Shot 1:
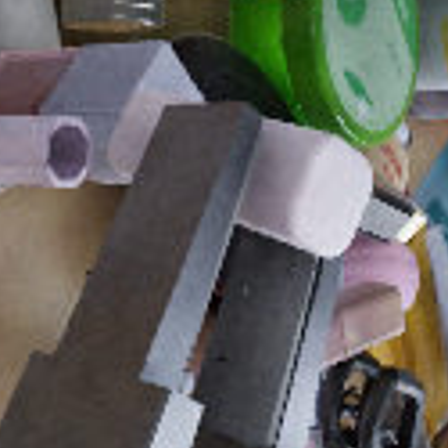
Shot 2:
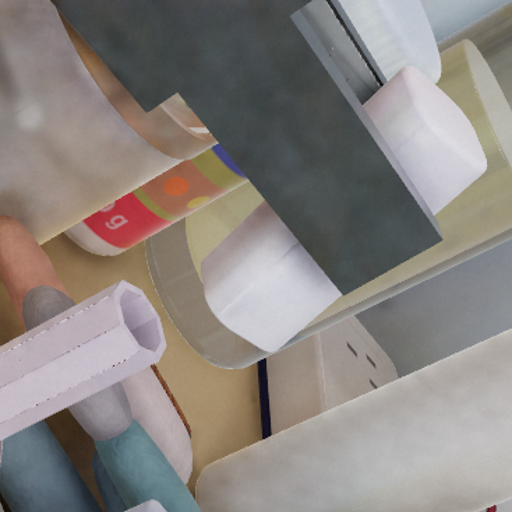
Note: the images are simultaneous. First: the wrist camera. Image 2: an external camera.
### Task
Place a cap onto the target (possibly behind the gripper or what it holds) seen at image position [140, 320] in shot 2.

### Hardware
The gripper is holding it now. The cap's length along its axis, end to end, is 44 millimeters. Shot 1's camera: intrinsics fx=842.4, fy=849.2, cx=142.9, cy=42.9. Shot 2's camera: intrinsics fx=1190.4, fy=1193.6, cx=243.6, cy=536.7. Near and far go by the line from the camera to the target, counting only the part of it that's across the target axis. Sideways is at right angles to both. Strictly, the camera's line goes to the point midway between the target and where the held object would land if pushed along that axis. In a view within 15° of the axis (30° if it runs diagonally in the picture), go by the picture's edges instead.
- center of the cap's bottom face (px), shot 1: [147, 138]
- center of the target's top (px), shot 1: [68, 152]
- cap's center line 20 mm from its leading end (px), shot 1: [222, 162]
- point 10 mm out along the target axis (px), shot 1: [106, 154]
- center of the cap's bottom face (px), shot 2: [238, 305]
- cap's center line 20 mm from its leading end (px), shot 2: [328, 224]
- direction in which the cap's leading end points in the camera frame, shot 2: [-0.68, 0.51, 0.52]
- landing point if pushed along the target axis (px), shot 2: [156, 347]
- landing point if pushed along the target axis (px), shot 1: [84, 136]
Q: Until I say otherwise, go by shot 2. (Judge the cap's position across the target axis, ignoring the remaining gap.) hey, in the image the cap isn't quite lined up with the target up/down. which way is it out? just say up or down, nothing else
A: down
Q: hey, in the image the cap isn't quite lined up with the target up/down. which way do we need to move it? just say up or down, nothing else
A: up
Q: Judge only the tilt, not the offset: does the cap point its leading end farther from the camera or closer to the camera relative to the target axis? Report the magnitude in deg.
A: 4 deg farther
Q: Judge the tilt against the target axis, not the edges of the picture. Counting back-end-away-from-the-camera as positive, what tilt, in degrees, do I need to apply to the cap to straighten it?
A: 4 degrees
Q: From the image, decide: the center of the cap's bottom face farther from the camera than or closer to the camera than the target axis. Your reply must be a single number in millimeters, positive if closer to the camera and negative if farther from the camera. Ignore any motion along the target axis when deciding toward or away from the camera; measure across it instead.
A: -1
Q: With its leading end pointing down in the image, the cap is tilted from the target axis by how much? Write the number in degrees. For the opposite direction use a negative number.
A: 14
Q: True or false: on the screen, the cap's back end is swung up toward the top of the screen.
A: True
